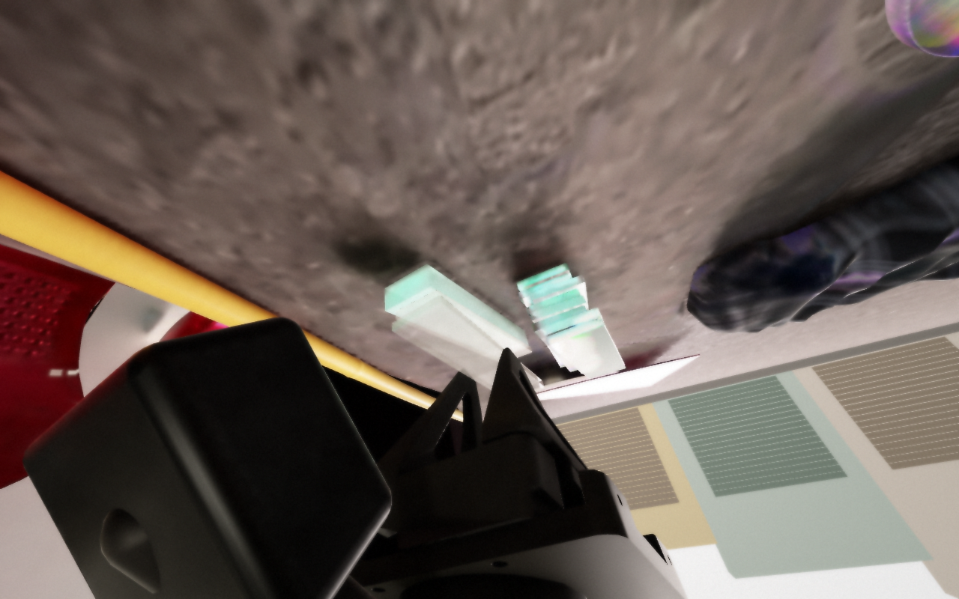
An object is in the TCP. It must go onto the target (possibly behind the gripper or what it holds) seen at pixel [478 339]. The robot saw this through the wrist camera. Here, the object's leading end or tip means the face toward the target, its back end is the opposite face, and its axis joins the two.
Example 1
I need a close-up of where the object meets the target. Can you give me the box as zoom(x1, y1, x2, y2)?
zoom(290, 140, 590, 440)
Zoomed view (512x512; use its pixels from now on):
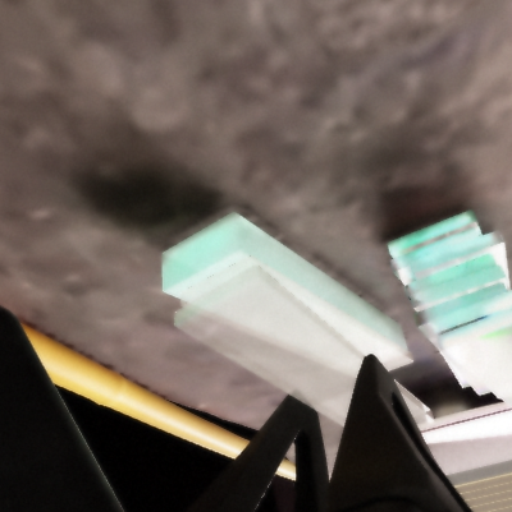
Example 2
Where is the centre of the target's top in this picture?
[322, 340]
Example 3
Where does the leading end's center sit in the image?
[328, 371]
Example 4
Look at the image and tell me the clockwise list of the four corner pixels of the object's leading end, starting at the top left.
[173, 311], [256, 262], [431, 410], [371, 434]
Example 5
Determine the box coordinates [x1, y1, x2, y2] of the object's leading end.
[173, 262, 431, 434]
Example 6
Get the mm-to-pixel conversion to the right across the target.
2.6
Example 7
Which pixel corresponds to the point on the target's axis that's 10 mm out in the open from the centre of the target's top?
[327, 364]
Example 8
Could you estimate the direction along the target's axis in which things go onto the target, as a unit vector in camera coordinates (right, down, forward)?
[-0.17, -0.84, 0.51]
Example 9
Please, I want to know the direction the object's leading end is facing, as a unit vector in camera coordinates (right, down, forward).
[-0.15, -0.72, 0.68]
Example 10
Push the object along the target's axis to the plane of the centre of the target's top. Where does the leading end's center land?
[321, 330]
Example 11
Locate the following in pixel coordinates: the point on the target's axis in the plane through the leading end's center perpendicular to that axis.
[329, 379]
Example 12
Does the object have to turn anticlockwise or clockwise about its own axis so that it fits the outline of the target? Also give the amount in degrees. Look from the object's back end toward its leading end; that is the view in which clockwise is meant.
1° anticlockwise
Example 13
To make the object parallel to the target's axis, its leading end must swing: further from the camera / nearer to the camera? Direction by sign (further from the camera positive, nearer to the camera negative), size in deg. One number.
-12
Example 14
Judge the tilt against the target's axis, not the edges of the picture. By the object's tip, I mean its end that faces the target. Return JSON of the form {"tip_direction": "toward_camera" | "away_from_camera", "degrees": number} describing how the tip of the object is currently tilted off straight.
{"tip_direction": "away_from_camera", "degrees": 12}
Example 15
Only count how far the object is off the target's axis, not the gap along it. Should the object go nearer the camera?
No
